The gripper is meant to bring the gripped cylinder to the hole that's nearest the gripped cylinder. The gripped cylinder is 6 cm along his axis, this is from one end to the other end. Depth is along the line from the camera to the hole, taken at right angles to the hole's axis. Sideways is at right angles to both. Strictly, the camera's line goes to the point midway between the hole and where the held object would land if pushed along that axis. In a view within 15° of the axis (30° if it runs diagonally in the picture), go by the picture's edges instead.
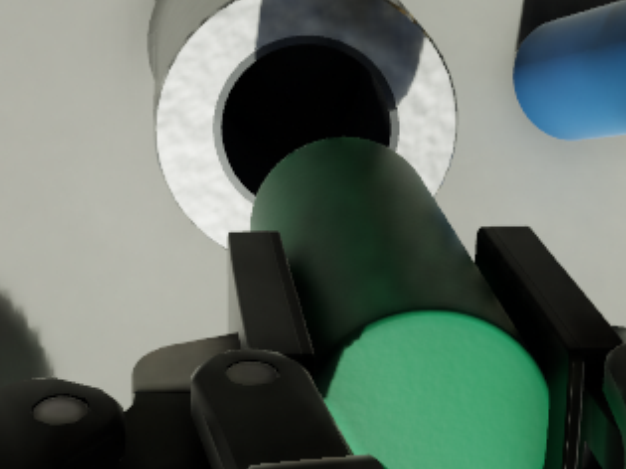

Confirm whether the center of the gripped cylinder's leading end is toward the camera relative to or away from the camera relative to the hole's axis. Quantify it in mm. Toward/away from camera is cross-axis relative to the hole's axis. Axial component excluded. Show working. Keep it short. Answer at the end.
Leading end at (341, 226), hole at (306, 129)
Gap along the axis ≈ 27.4 mm
Pushed straight in, it lands at (320, 166)
Its miss has a component of 39.8 px away from the camera
Scale that way ≈ 5.41 px/mm
Offset = 39.8 / 5.41 = 7.4 mm
So: 7.4 mm away

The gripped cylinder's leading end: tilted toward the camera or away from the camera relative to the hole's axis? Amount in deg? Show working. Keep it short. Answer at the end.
If it were straight, the gripped cylinder would be seen about 23° from end-on
It's seen about 22° from end-on
Its back end leans 23 - 22 = 1° toward the camera, so its leading end points away from the camera
So: 1° away

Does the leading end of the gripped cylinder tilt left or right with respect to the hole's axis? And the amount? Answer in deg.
1° left

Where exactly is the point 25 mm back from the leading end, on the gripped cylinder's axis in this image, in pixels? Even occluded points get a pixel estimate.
(368, 291)

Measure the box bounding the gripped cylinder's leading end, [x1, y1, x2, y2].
[249, 135, 433, 313]

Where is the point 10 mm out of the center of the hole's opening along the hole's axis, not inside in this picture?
(312, 148)

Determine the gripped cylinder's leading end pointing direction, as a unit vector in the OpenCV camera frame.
[-0.02, -0.25, 0.97]
